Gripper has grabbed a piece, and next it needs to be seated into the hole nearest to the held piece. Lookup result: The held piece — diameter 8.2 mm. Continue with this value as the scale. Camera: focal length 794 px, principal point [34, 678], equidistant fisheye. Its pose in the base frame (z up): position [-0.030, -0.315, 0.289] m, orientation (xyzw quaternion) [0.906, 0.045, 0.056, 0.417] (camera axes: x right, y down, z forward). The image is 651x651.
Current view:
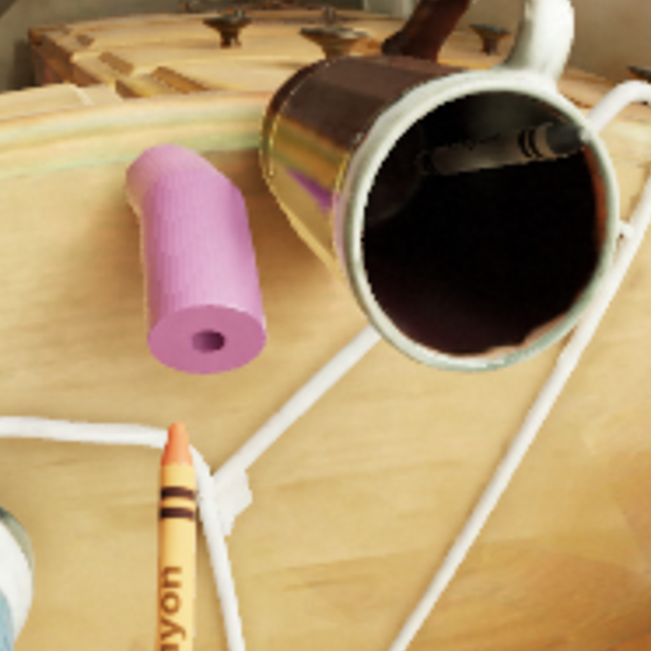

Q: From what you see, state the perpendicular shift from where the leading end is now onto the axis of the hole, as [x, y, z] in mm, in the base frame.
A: [7.8, 3.2, 1.9]

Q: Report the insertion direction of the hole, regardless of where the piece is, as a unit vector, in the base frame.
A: [0.02, 0.47, -0.88]

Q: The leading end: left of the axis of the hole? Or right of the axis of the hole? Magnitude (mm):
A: 9 mm left

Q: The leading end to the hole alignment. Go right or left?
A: Right
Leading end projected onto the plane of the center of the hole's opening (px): [172, 345]

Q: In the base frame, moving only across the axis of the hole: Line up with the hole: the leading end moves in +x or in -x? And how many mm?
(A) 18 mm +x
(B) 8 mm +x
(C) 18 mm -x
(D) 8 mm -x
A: B
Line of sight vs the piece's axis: 70°

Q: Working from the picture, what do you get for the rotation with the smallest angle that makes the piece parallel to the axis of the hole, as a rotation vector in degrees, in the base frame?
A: [-11, 0, 0]
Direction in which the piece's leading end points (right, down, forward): [0.04, -1.00, 0.02]

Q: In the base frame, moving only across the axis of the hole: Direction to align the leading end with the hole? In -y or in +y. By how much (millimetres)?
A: 3 mm +y

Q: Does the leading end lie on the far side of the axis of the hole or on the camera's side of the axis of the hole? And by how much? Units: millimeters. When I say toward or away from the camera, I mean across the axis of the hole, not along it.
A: 1 mm to the far side

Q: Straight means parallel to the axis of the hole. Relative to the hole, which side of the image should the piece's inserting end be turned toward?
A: Left

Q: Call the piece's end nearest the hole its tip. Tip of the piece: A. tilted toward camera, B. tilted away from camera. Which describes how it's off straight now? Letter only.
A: A

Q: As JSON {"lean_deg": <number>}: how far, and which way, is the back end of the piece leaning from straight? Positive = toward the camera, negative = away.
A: {"lean_deg": -11}
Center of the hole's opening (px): [207, 341]
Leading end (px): [177, 423]
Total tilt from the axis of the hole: 11°
